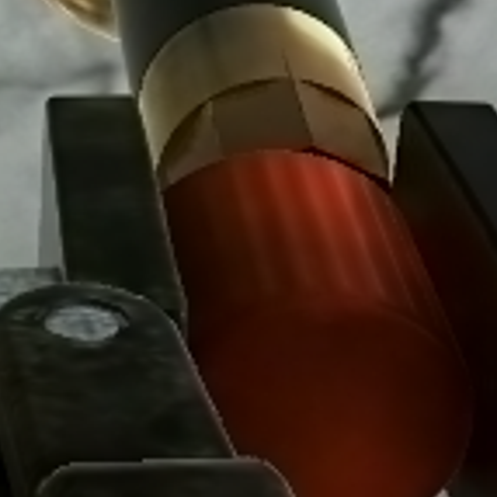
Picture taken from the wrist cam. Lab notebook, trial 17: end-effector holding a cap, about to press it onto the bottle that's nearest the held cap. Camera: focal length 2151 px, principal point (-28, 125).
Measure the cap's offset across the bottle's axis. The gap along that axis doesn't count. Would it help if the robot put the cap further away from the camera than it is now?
Yes
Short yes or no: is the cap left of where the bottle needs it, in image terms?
Yes
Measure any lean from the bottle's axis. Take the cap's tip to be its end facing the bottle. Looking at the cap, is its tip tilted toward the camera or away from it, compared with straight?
toward
